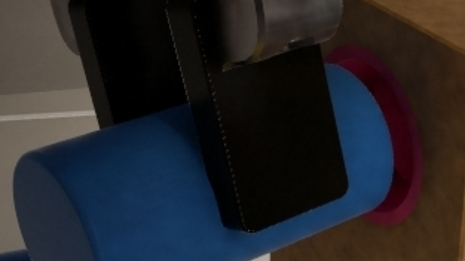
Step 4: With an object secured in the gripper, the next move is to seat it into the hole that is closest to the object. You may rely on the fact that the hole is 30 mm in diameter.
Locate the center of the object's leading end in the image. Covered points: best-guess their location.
(345, 137)

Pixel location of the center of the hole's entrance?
(365, 136)

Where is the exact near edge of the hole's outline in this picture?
(408, 124)

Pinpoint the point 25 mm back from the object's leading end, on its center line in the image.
(232, 178)

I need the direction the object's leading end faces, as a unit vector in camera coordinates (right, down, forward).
[0.72, -0.33, 0.62]

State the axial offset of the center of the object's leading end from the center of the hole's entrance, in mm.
5.5

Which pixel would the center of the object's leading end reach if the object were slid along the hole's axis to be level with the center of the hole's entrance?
(369, 130)

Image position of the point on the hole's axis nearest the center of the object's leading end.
(341, 143)

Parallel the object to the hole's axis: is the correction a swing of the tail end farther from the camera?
yes

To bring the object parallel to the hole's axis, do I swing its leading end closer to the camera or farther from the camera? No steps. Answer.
closer

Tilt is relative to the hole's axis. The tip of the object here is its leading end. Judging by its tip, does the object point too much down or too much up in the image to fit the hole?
up

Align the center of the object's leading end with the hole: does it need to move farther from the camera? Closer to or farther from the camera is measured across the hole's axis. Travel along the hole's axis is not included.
yes

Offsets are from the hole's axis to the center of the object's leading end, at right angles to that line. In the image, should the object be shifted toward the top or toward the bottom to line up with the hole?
Toward the bottom

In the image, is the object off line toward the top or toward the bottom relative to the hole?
Toward the top
